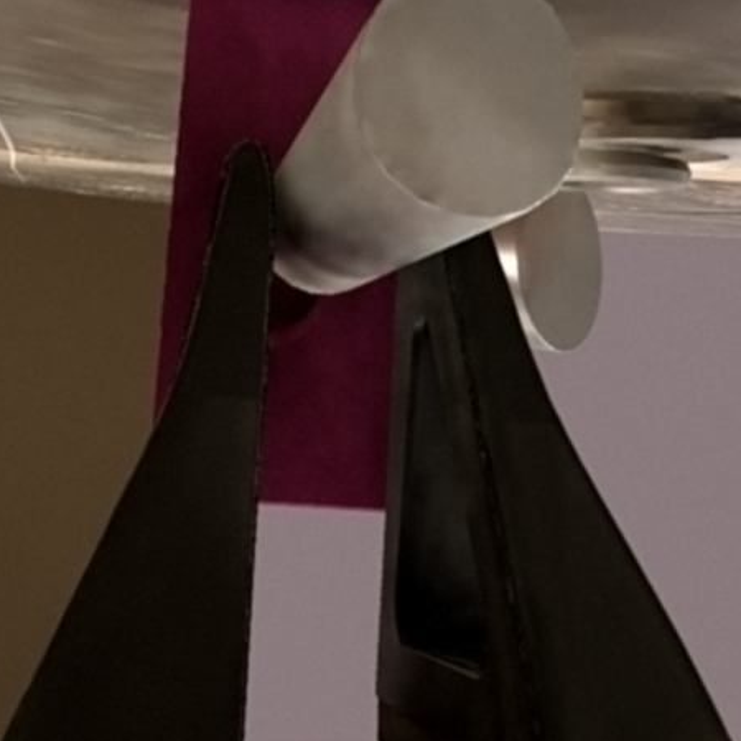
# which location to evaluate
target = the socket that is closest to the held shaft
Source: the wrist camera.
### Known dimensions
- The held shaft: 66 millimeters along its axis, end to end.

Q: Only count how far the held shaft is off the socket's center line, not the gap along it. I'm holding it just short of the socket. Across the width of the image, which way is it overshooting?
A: To the right.

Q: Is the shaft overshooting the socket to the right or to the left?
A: right

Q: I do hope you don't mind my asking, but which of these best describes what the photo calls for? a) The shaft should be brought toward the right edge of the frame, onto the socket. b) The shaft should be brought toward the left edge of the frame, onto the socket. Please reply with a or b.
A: b

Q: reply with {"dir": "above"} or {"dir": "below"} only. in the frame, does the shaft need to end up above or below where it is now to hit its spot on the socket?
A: {"dir": "below"}

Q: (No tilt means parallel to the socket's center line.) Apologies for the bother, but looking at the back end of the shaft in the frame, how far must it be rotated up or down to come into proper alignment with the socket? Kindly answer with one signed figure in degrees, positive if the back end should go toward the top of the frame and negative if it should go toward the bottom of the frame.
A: -9°

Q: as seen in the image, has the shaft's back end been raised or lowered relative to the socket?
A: it's been raised.

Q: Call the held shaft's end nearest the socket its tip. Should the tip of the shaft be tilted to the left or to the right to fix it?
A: The tip should be tilted to the right.

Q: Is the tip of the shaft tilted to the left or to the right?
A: The tip is tilted to the left.

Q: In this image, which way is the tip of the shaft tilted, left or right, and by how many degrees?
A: Left, 10 degrees
